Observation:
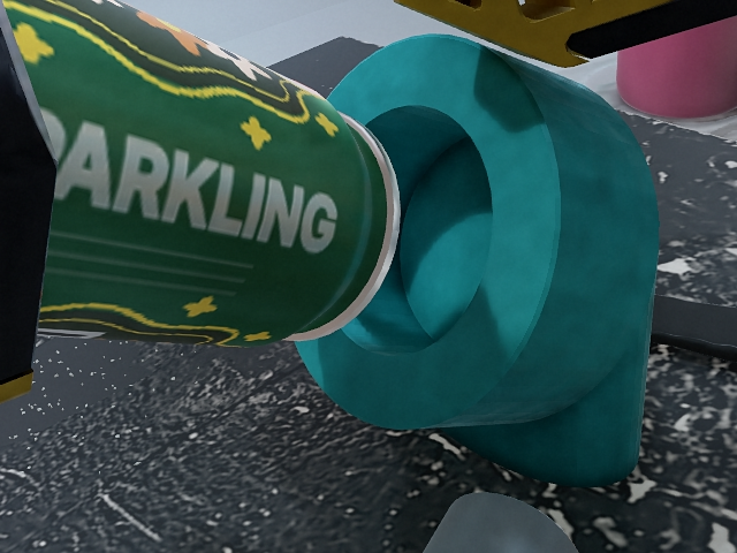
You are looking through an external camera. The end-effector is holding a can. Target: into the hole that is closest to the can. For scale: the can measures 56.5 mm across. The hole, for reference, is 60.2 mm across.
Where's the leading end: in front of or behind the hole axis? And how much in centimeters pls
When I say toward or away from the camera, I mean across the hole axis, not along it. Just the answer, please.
behind, 0.5 cm
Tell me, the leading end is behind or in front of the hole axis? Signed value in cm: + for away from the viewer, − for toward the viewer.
+0.5
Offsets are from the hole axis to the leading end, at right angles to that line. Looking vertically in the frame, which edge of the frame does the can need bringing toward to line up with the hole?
The top edge
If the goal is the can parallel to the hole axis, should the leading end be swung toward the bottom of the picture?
no
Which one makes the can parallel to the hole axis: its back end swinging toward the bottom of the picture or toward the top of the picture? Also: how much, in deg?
down, 4 degrees
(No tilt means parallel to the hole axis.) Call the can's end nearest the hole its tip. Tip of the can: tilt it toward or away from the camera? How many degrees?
Toward, 13°
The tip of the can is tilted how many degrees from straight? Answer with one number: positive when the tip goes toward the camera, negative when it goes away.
-13°
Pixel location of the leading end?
x=301, y=224
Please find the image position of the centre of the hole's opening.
x=394, y=230
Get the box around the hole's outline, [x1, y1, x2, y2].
[315, 105, 492, 356]
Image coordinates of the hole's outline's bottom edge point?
x=375, y=353
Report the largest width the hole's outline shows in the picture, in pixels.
252 px
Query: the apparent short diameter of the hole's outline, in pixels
174 px
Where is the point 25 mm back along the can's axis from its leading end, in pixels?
x=225, y=205
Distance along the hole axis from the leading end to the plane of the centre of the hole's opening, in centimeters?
2.4 cm
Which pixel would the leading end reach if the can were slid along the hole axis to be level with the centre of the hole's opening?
x=380, y=236
